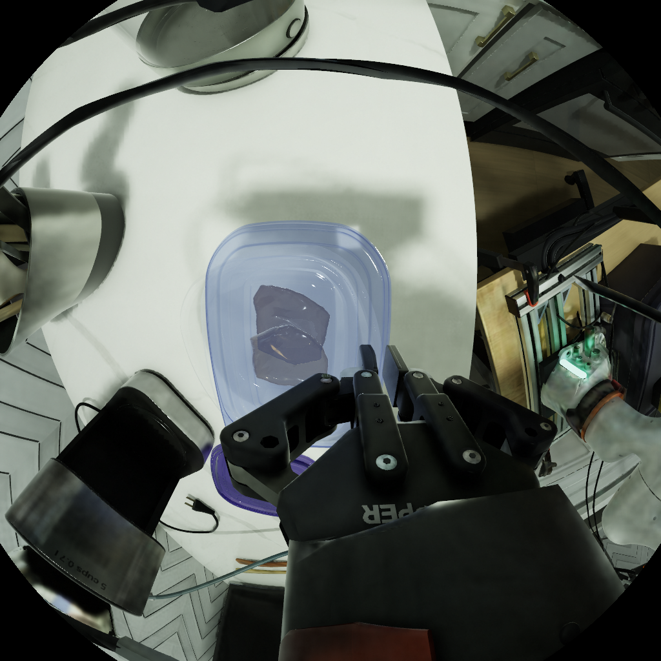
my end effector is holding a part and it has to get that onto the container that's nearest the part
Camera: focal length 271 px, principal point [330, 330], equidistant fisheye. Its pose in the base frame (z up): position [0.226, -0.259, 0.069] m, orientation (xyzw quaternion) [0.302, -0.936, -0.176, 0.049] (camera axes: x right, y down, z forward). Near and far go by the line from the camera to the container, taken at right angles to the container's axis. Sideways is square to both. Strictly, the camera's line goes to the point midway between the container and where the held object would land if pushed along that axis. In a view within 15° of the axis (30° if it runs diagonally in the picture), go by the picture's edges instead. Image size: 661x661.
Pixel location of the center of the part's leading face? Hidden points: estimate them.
[292, 351]
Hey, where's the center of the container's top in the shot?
[276, 365]
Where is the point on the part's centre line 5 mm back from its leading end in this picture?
[290, 354]
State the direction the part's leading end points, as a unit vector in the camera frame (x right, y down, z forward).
[0.08, -0.33, 0.94]
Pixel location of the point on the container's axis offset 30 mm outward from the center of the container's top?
[267, 387]
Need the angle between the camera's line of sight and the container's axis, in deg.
31
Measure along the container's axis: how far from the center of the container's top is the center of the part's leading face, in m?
0.0156 m
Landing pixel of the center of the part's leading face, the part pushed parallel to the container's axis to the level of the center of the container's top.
[295, 341]
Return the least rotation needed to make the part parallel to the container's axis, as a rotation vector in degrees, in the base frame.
[1, -4, 0]
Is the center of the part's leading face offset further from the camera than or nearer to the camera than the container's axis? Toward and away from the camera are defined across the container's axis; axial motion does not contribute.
Nearer
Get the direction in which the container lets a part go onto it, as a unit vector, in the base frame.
[0.00, 0.00, -1.00]
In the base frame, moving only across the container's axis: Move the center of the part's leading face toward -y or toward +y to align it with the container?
+y
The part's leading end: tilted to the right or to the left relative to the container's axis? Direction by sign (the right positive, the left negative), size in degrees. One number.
+4
